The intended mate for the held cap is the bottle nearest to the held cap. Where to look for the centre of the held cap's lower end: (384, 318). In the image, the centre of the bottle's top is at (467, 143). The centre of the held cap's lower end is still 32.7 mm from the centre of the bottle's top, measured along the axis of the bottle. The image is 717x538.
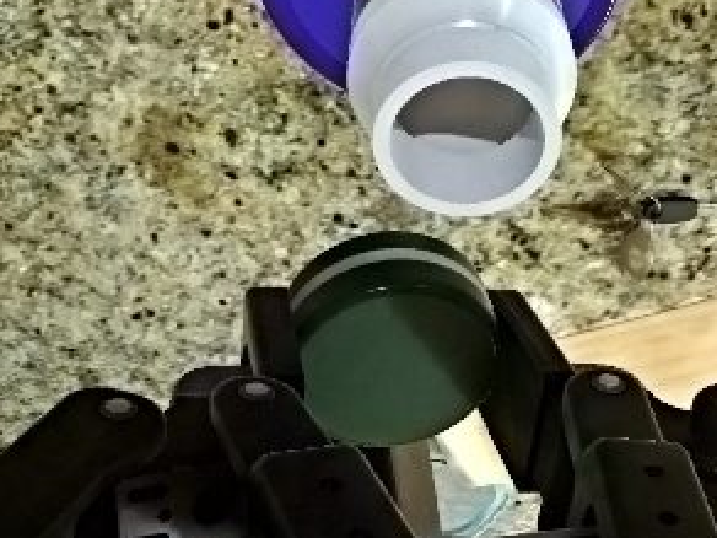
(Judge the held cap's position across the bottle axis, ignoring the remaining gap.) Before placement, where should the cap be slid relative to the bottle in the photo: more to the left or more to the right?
It should be slid more to the right.

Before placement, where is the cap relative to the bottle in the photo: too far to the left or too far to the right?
It's too far to the left.

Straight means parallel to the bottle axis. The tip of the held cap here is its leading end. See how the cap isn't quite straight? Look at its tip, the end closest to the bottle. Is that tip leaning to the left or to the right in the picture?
Left

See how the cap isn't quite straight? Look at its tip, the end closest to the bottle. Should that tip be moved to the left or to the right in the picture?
Right

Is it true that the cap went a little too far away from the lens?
Yes

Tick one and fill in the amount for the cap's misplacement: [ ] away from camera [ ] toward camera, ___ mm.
Away from camera, 15.1 mm

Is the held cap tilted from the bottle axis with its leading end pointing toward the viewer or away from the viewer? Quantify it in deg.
away, 7°

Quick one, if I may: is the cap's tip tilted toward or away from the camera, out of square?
Away

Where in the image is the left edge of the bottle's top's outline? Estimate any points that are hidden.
(371, 144)

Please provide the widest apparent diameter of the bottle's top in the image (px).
191 px

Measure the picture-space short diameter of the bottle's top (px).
155 px

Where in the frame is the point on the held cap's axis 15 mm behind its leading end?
(394, 373)

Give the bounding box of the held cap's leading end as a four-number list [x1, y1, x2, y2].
[279, 231, 486, 394]

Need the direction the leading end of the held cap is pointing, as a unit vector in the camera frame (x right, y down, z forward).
[0.00, -0.53, 0.85]

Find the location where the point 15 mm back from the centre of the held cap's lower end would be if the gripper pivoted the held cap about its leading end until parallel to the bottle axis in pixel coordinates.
(380, 382)

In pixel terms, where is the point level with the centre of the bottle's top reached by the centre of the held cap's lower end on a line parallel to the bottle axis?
(389, 203)
